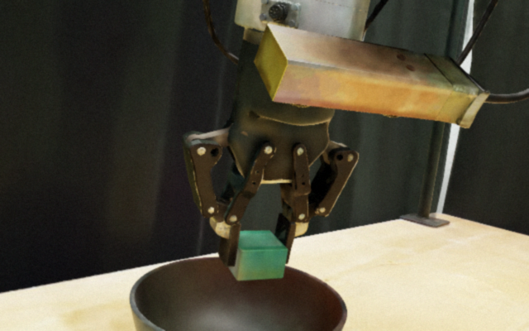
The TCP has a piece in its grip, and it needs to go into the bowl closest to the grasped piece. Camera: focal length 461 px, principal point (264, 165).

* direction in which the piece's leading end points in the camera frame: [-0.15, 0.96, 0.23]
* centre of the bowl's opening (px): (240, 293)
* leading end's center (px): (252, 268)
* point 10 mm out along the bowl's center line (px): (241, 281)
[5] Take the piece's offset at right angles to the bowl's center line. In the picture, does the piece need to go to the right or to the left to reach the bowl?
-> It needs to go to the left.
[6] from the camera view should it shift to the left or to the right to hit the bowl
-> to the left
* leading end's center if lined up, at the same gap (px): (242, 273)
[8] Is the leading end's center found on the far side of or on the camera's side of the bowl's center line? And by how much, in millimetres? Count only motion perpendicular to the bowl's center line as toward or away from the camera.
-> far side, 12 mm
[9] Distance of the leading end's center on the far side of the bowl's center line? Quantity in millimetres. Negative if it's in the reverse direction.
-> 12
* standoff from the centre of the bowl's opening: 17 mm
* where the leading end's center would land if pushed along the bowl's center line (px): (250, 288)
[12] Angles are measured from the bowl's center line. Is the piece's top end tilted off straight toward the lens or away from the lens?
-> Toward the lens, 6.0 degrees.
